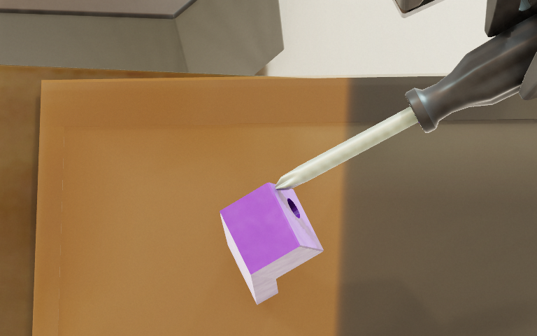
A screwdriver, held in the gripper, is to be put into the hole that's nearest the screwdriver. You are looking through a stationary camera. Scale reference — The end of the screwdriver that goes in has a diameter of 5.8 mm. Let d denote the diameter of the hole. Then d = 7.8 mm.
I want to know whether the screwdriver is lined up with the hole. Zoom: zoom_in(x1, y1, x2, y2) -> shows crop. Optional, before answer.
zoom_in(210, 120, 360, 270)
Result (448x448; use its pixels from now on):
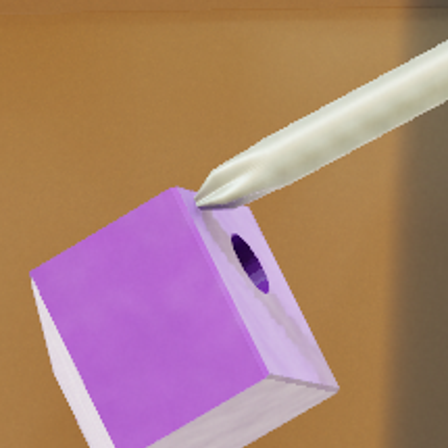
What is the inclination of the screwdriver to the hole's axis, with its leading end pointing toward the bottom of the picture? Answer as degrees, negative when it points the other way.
-3
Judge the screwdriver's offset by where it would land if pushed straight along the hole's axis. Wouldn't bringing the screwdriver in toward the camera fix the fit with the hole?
No
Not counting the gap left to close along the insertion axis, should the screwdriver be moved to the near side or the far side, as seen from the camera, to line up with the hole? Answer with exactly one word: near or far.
far
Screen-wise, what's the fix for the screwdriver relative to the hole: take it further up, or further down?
Take it further down on the screen.
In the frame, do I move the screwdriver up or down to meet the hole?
down
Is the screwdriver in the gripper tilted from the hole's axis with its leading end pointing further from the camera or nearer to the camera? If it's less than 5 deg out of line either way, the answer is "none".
nearer
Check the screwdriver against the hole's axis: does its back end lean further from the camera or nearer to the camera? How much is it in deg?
9 deg further
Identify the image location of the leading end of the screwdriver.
(197, 204)
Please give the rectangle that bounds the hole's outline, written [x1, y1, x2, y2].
[231, 233, 269, 293]
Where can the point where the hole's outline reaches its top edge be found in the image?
(232, 233)
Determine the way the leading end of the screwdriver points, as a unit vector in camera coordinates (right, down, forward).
[-0.88, 0.47, 0.11]
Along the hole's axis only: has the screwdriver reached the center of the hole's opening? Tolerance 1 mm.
yes
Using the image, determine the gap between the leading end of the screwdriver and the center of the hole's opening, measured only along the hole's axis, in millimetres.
0.2
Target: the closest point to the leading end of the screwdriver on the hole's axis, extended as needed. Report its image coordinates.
(252, 262)
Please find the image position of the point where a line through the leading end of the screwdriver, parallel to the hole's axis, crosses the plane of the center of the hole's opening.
(195, 205)
